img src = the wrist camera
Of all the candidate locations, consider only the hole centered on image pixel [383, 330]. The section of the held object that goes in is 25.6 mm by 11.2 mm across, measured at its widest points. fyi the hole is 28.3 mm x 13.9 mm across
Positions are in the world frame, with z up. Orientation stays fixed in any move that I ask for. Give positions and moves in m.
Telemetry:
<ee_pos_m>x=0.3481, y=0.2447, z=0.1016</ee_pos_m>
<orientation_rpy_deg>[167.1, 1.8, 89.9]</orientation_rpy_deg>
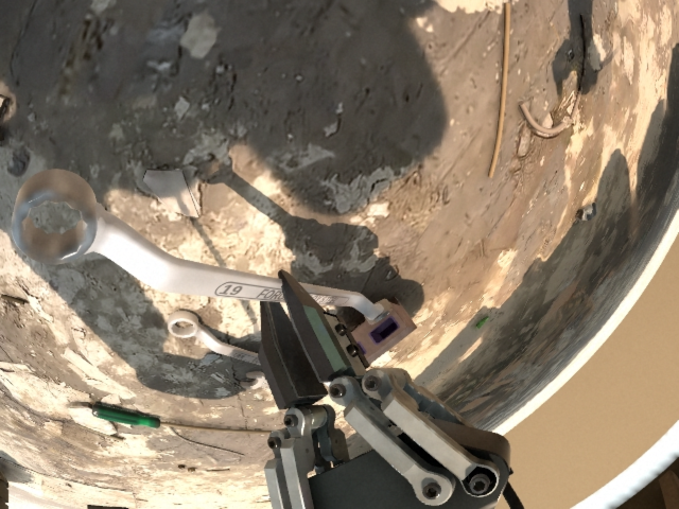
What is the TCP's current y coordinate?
0.2447
